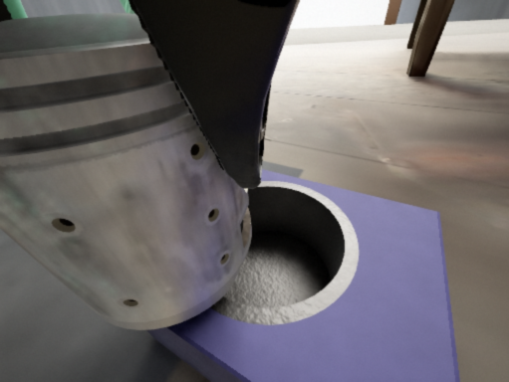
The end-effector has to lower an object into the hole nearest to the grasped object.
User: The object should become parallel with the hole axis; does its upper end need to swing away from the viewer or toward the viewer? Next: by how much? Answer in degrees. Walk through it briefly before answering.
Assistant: Bottom at (174, 243)
50 mm back along its center line: (105, 89)
If it were straight, that would be at (105, 89)
The difference has a component of 0.4 px away from the viewer
At about 1.56 px/mm, that's 0.4 / 1.56 = 0.3 mm
Its upper end leans asin(0.3 / 50) = 0° that way
Answer: 0°
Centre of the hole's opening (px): (266, 231)
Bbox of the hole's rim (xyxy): [191, 186, 344, 307]
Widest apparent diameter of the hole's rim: 154 px
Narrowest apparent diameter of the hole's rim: 121 px
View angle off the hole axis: 41°
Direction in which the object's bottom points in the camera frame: [0.06, 0.79, 0.62]
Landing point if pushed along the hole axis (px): (177, 248)
